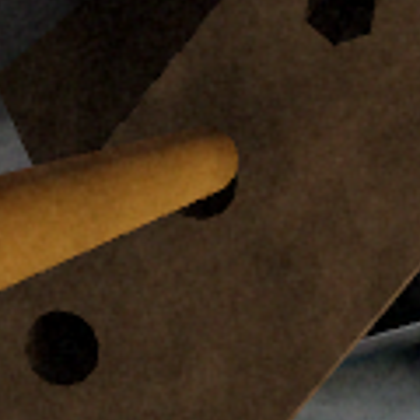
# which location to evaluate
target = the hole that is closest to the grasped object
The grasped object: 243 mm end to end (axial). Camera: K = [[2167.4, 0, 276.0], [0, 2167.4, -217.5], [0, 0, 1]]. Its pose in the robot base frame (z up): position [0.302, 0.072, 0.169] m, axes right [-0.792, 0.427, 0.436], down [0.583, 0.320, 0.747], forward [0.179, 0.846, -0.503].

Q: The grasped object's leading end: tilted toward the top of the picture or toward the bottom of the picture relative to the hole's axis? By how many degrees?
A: 10° down

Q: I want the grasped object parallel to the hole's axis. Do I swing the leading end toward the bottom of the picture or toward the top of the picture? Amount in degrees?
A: 10° up

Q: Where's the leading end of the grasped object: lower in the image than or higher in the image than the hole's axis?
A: higher

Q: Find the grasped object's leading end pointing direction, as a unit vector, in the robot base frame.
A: [0.11, 0.93, -0.35]

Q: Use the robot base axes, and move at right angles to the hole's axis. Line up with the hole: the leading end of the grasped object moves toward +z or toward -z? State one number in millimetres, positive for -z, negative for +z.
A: -1.3

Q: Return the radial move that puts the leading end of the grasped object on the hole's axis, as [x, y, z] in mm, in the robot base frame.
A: [3.3, 0.7, 1.3]

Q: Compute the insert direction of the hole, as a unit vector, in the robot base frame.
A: [0.00, 0.88, -0.47]

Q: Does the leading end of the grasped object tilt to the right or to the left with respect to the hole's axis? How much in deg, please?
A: 1° left

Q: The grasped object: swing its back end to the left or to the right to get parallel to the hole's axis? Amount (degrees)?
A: 1° left
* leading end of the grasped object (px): (209, 158)
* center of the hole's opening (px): (198, 181)
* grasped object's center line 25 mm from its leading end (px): (155, 176)
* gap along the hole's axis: 3.2 mm
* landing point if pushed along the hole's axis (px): (215, 150)
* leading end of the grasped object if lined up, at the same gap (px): (192, 188)
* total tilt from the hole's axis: 10°
